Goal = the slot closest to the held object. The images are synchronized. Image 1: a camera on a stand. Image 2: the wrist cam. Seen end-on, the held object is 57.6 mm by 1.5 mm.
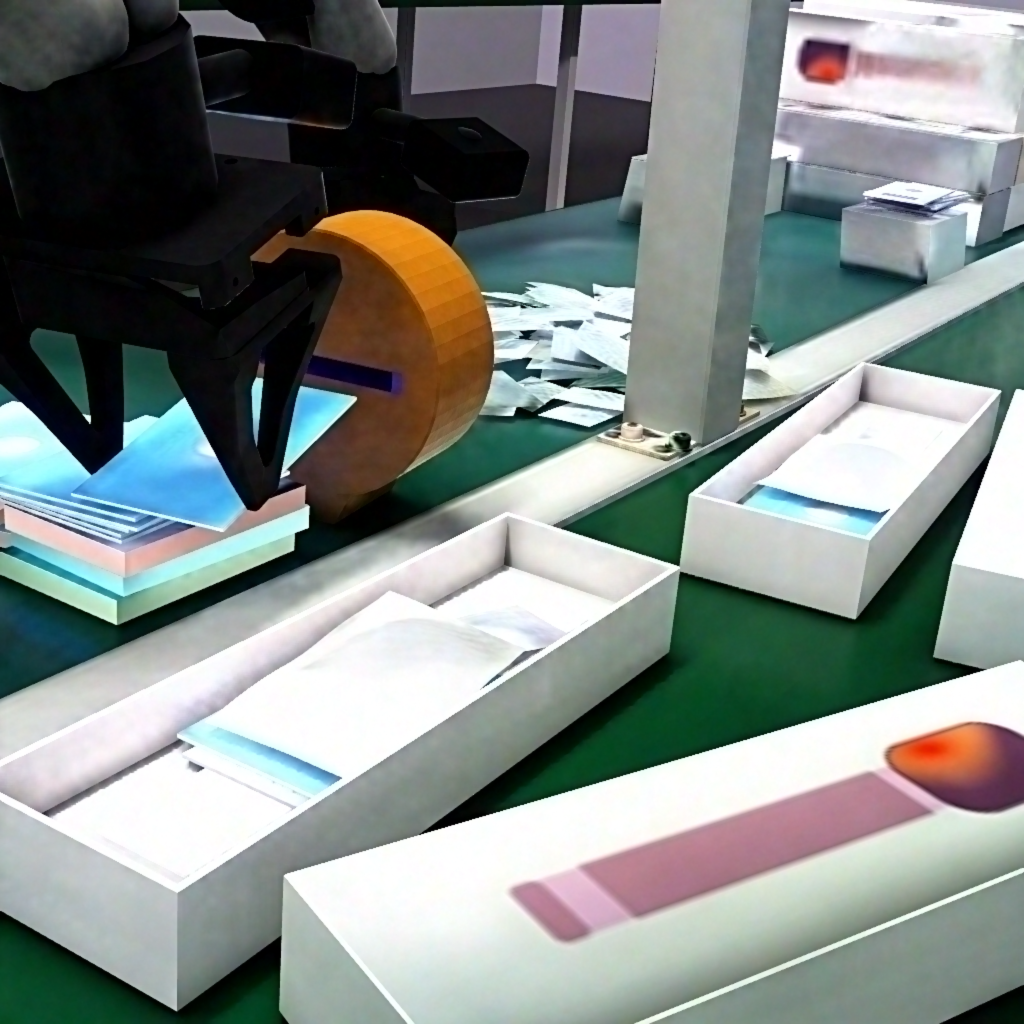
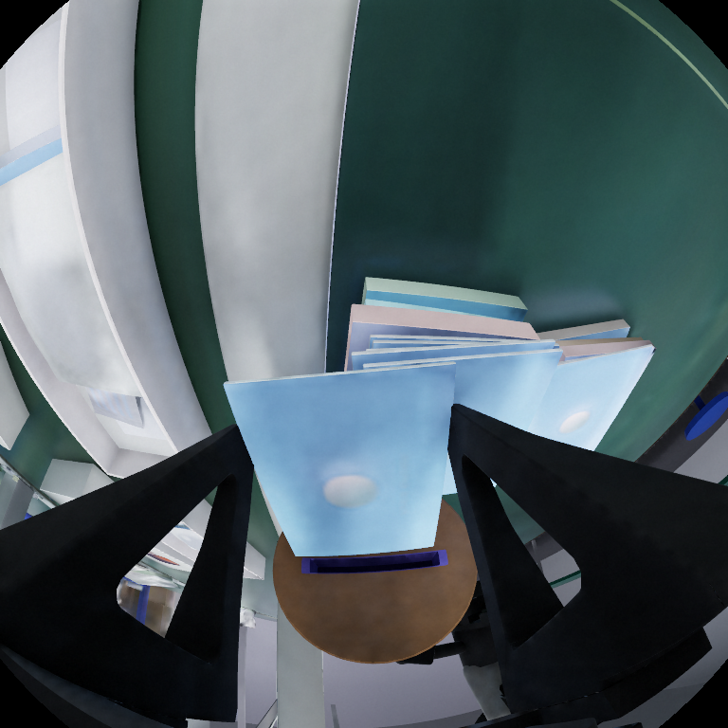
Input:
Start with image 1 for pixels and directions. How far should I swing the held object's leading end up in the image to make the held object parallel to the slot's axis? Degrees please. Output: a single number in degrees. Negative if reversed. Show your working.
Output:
Leading end at [285, 384]
50 mm back along its center line: [208, 454]
If it were straight, that would be at [203, 420]
The difference has a component of 34.0 px down in the image
At about 3.06 px/mm, that's 34.0 / 3.06 = 11.1 mm
Its rear end leans asin(11.1 / 50) = 13° that way, so its leading end points up in the image
So: -13
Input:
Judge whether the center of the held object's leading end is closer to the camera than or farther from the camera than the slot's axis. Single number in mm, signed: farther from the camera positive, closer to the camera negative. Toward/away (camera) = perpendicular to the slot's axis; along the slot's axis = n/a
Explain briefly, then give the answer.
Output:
Leading end at [285, 384], slot at [316, 365]
Gap along the axis ≈ 27.2 mm
Pushed straight in, it lands at [325, 367]
Its miss has a component of 7.4 px closer to the camera
Scale that way ≈ 2.23 px/mm
Offset = 7.4 / 2.23 = 3.3 mm
So: -3.3
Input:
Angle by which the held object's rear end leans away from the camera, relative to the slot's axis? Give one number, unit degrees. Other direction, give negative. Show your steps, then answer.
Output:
Leading end at [285, 384]
50 mm back along its center line: [208, 454]
If it were straight, that would be at [203, 420]
The difference has a component of 12.9 px farther from the camera
At about 2.38 px/mm, that's 12.9 / 2.38 = 5.4 mm
Its rear end leans asin(5.4 / 50) = 6° that way, so its leading end points closer to the camera
So: 6
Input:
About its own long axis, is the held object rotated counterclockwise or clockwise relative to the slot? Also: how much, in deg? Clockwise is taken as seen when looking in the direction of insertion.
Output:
Counterclockwise, 1°
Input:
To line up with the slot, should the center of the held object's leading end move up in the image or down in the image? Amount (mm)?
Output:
Up, 1.8 mm
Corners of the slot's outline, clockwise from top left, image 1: [244, 340], [392, 372], [391, 392], [244, 359]
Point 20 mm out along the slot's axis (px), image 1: [287, 378]
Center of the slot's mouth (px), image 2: [374, 564]
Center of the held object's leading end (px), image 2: [364, 552]
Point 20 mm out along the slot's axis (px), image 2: [373, 555]
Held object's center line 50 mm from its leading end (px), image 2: [351, 476]
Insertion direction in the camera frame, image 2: [0.05, 0.73, 0.68]
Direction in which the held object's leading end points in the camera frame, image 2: [0.08, 0.87, 0.48]
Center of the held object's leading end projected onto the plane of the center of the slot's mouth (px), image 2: [366, 565]
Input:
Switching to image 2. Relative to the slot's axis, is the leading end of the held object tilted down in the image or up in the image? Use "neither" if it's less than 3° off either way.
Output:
Down
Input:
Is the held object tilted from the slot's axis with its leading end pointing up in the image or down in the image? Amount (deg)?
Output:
Down, 14°
